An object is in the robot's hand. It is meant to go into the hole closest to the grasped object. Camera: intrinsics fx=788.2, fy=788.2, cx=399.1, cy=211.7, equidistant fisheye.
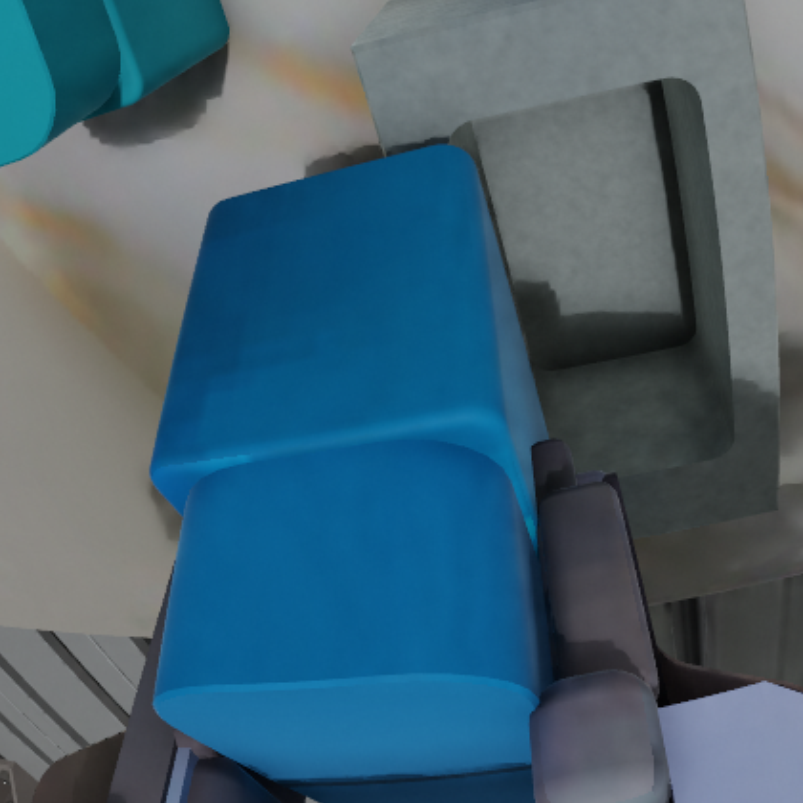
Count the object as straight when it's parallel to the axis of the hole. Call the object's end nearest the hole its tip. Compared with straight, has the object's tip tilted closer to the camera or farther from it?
Closer to the camera.
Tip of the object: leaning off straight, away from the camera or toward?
Toward
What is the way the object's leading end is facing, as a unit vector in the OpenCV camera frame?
[-0.01, -0.60, 0.80]
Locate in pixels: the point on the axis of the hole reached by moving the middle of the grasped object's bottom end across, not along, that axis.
[619, 351]
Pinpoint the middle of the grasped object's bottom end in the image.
[405, 358]
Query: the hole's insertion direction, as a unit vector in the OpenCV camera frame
[0.12, -0.42, 0.90]
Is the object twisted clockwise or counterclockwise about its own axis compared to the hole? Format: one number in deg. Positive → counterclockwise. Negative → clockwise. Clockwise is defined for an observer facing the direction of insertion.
-1
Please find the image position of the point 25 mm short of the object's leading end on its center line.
[409, 514]
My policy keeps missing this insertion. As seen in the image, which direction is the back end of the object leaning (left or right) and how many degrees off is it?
Right, 7 degrees
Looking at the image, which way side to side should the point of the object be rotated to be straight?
Right
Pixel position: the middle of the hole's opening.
[611, 313]
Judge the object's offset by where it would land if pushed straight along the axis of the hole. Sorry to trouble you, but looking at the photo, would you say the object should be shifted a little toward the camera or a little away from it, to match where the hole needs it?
toward
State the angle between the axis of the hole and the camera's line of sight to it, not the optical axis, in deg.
33°
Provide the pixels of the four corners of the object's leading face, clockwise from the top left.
[197, 204], [467, 134], [555, 462], [365, 497]
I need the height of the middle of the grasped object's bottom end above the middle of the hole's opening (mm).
9.5 mm
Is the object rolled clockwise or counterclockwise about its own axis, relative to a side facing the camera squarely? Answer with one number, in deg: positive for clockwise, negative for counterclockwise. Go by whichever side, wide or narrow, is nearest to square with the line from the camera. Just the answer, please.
-15
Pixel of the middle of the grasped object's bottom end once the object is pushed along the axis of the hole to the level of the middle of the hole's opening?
[413, 320]
